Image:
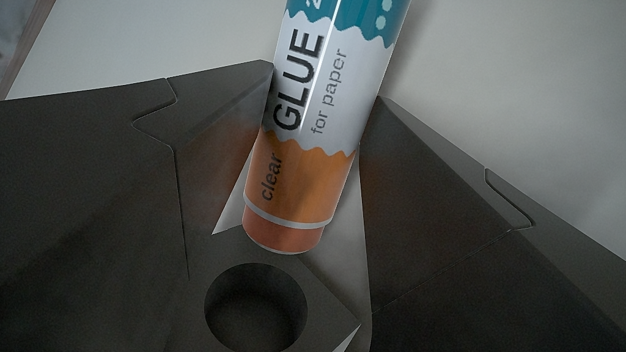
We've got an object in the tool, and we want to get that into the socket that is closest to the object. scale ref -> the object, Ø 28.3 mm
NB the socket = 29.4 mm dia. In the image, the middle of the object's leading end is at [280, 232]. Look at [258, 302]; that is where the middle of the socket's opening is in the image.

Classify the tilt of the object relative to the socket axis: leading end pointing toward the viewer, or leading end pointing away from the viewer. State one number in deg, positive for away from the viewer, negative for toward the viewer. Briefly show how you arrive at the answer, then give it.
If it were straight, the object would be seen about 49° from end-on
It's seen about 57° from end-on
Its rear end leans 57 - 49 = 8° away from the viewer, so its leading end points toward the viewer
Answer: -8

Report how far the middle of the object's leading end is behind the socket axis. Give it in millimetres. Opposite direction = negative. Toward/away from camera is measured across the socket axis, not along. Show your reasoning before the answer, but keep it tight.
Leading end at [280, 232], socket at [258, 302]
Gap along the axis ≈ 11.2 mm
Pushed straight in, it lands at [272, 256]
Its miss has a component of 48.0 px away from the viewer
Scale that way ≈ 2.58 px/mm
Offset = 48.0 / 2.58 = 18.6 mm
Answer: 18.6
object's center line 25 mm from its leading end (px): [300, 162]
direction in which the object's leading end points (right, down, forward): [-0.28, 0.89, 0.36]
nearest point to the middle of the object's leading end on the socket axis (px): [266, 276]
